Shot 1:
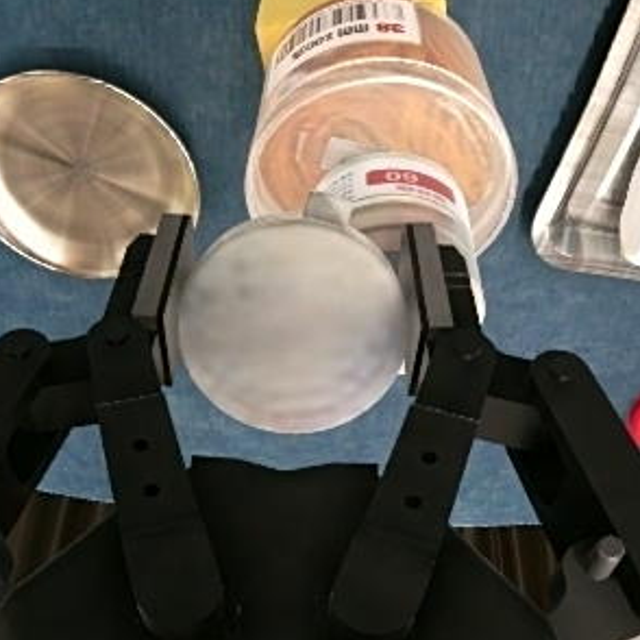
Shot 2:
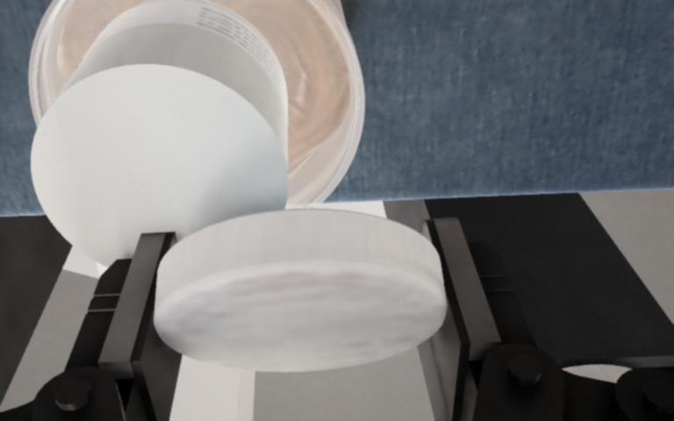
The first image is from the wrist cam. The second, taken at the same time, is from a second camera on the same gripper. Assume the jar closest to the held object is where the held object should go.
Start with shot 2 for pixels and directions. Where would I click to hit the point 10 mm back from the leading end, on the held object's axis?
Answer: [302, 328]
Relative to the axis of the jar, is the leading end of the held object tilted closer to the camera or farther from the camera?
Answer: closer
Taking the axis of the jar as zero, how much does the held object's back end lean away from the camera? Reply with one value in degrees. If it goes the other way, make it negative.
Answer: +27
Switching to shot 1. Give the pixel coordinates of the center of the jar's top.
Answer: [393, 318]
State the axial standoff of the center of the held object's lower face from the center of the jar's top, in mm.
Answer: 14 mm
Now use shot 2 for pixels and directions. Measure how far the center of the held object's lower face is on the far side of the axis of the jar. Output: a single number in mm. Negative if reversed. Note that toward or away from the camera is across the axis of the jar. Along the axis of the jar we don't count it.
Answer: +8
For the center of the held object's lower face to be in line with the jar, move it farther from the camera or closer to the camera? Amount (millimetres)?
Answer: closer, 8 mm
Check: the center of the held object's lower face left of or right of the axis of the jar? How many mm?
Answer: right, 28 mm
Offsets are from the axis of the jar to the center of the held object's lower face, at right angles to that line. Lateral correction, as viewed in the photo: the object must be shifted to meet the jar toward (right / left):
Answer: Left
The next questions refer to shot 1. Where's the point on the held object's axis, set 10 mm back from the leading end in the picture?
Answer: [292, 333]
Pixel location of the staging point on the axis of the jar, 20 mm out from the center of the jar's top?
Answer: [396, 378]
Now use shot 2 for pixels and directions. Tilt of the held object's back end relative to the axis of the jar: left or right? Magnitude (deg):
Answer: right, 5°
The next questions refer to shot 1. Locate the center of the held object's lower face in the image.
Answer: [293, 318]
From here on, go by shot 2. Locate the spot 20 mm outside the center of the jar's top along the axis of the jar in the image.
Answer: [144, 245]
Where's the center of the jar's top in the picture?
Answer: [162, 184]
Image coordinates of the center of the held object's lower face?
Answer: [301, 277]
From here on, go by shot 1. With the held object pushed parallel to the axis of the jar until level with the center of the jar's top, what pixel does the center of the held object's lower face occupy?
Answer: [297, 277]
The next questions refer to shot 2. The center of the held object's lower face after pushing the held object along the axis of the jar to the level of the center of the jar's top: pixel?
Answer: [299, 234]
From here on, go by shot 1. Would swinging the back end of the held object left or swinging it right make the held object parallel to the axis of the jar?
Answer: left
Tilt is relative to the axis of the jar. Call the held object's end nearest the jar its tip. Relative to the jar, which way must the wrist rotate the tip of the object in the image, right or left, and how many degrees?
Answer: Right, 2 degrees
